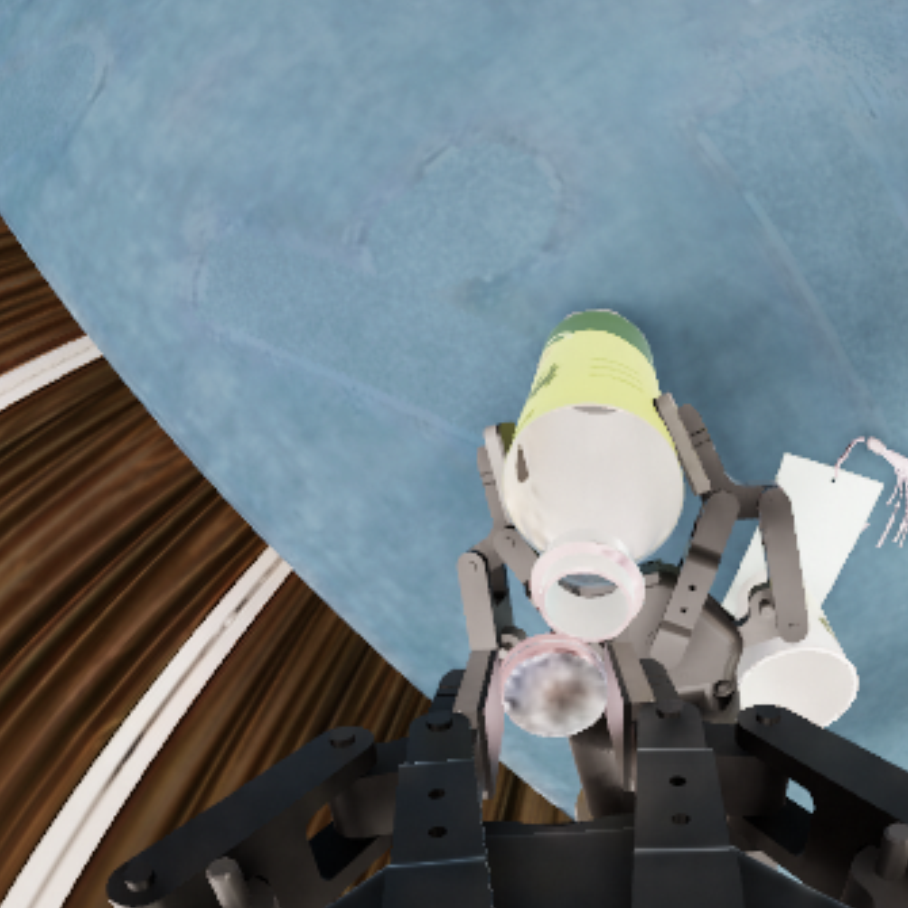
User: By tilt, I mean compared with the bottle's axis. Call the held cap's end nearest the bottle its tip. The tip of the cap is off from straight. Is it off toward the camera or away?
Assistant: away
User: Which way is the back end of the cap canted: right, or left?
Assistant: It's canted right.
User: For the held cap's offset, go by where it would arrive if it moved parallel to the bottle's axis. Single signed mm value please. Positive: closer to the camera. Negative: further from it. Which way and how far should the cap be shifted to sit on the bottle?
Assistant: 17.7
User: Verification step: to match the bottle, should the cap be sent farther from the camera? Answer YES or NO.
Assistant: NO
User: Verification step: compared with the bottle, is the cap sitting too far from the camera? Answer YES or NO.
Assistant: YES
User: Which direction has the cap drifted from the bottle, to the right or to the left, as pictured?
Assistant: It has drifted to the left.
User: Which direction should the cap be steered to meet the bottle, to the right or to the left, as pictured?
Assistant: It should be steered to the right.
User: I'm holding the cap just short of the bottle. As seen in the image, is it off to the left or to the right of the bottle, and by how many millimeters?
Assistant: To the left, 5.2 mm
